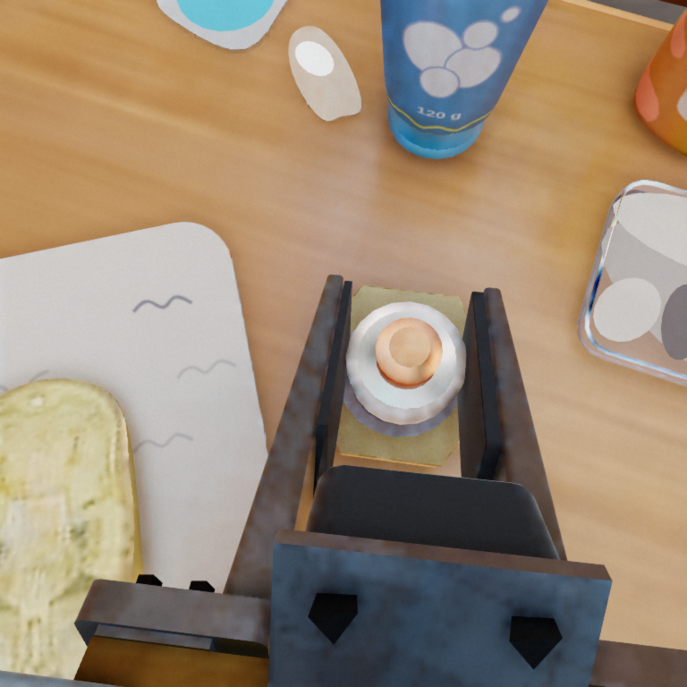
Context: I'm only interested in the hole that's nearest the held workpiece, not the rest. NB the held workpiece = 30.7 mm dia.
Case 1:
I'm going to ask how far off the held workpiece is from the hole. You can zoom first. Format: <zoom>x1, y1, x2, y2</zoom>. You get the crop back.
<zoom>300, 290, 500, 490</zoom>
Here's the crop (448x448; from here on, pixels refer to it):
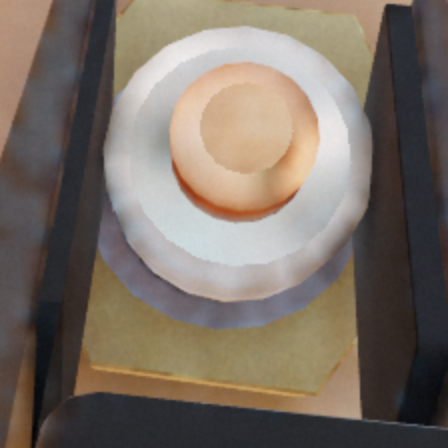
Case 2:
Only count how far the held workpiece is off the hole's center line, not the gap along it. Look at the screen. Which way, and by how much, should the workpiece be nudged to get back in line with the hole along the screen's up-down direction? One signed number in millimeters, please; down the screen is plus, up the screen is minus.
-2.6 mm
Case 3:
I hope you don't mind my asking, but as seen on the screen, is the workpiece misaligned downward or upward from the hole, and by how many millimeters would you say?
Downward, 2.6 mm
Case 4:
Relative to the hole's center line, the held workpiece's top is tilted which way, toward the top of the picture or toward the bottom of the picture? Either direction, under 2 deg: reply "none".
none
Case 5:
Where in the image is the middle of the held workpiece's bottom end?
(232, 178)
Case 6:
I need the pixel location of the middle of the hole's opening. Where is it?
(225, 185)
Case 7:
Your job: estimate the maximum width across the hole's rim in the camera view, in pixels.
231 px
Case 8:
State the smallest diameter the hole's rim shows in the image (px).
224 px
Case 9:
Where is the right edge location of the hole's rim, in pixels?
(341, 184)
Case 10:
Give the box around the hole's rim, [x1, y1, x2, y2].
[111, 74, 340, 300]
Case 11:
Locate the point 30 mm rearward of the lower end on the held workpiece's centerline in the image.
(243, 138)
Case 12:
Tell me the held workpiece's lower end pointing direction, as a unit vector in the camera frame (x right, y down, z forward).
[0.06, 0.19, 0.98]
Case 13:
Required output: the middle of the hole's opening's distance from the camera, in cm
19.3 cm
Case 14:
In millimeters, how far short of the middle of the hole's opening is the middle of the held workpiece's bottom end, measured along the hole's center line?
Can't tell exactly when looking along the axis: about 19 to 39 mm. A look from the side would help.
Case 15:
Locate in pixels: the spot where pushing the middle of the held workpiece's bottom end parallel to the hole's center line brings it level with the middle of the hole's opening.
(222, 203)
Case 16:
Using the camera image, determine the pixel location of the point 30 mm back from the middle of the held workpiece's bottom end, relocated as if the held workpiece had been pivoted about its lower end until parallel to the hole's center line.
(251, 133)
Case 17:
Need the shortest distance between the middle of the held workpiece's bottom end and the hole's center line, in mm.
2.7 mm
